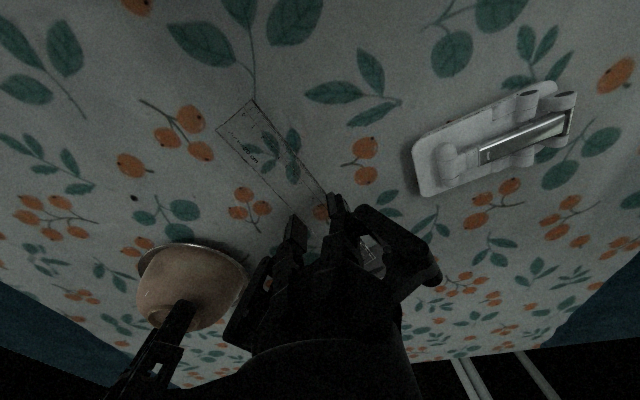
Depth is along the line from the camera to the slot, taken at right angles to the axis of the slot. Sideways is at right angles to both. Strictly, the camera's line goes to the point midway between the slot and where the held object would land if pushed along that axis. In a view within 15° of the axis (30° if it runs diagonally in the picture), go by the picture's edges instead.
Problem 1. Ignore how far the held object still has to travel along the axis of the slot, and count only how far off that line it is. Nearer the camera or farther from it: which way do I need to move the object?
Nearer the camera.
